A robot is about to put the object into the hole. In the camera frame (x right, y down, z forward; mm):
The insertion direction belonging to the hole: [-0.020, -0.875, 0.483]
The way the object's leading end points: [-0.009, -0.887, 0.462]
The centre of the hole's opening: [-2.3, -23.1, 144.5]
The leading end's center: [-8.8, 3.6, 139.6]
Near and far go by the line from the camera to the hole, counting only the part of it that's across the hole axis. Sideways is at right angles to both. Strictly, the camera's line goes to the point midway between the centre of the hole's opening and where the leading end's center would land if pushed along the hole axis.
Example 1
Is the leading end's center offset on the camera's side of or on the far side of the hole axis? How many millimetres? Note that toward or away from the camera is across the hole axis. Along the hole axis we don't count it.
8.8 mm to the far side

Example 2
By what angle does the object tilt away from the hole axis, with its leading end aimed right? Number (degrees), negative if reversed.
1

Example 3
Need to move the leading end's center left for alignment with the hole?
No

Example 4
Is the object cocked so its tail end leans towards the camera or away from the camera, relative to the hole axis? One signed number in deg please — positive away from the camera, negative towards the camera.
1
